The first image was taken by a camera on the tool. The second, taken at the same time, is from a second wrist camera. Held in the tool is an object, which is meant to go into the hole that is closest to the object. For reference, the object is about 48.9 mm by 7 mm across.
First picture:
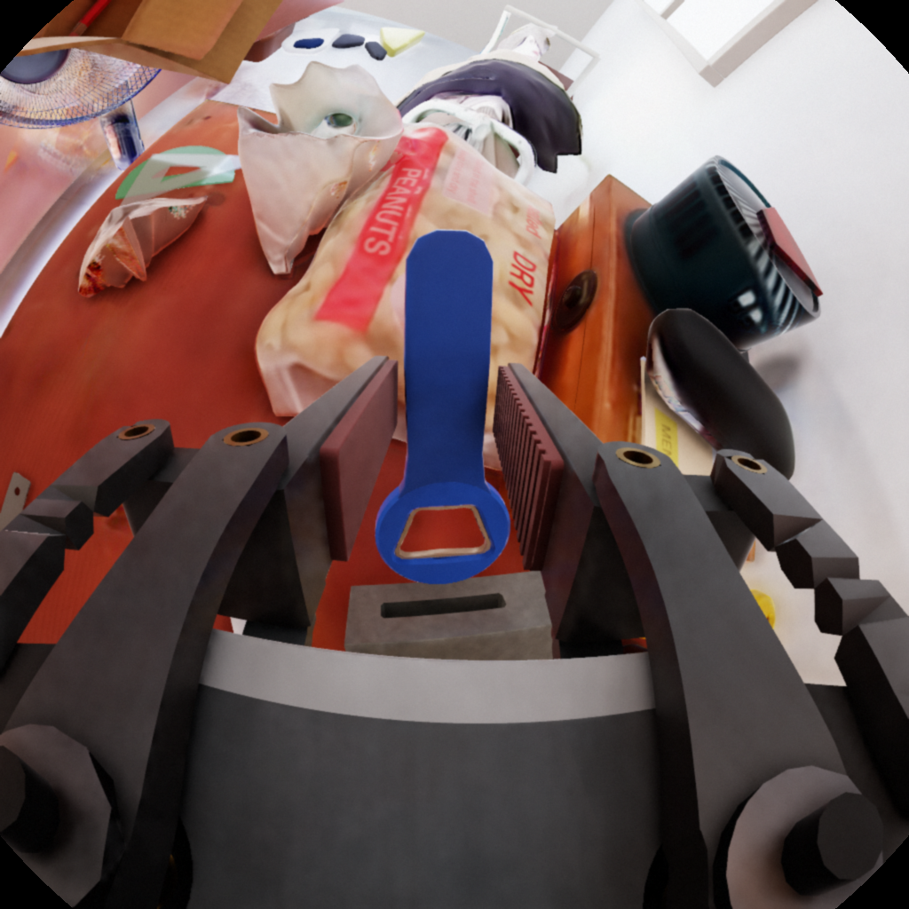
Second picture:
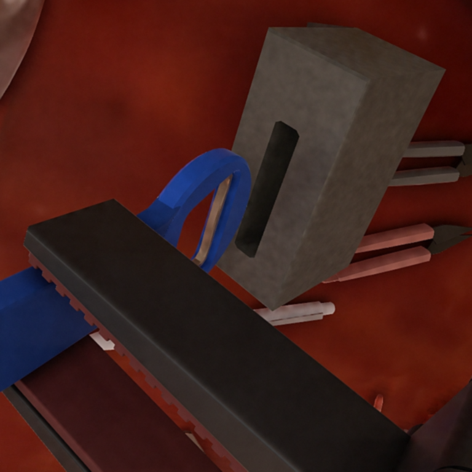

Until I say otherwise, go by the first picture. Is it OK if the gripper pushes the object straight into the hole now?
No. Swing the object's tail end 9.4° away from the camera, pivoting on its leading end. Then guide it straight in.
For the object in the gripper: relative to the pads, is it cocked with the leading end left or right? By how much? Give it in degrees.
1.6° right
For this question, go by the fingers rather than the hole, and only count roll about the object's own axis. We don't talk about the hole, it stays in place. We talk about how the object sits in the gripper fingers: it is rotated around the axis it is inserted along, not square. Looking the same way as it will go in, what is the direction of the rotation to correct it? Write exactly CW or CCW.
CW
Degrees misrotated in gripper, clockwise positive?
-8.5°
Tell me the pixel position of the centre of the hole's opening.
x=443, y=606
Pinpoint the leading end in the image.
x=442, y=579
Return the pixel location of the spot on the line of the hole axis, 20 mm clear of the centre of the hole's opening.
x=442, y=566
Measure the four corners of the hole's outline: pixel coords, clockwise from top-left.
x=380, y=603, x=501, y=592, x=507, y=606, x=380, y=618
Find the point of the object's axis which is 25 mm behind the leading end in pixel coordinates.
x=443, y=531
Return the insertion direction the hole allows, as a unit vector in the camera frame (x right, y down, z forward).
[0.01, 0.95, 0.31]
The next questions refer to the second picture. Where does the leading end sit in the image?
x=238, y=203
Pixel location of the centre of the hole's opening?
x=264, y=193
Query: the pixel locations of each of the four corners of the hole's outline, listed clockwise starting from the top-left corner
x=276, y=118, x=300, y=132, x=253, y=260, x=233, y=245
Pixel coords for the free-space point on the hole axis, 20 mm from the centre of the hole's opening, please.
x=225, y=206
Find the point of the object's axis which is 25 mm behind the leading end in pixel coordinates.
x=194, y=228
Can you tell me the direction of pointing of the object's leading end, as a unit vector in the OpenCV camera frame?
[0.52, -0.34, 0.78]
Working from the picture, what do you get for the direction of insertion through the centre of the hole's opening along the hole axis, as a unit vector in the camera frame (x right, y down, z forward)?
[0.65, -0.26, 0.71]
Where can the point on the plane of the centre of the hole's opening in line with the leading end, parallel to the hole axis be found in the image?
x=264, y=194
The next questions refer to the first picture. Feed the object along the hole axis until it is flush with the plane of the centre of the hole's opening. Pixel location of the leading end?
x=443, y=606
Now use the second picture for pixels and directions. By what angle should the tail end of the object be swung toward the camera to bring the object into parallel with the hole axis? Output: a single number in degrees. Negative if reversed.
-7.2
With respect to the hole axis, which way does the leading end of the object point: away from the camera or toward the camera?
away
